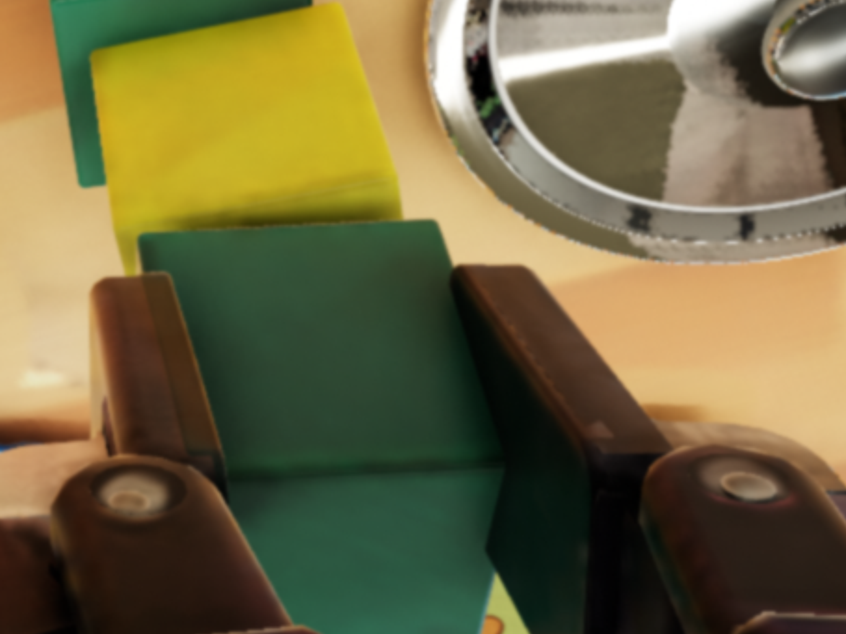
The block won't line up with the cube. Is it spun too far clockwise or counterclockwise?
It's spun 10° too far clockwise.

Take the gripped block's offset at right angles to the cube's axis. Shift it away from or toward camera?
Away

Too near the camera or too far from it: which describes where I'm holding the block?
Too near the camera.

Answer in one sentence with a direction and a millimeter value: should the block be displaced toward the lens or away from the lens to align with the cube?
It should be displaced 2.7 mm away from the lens.
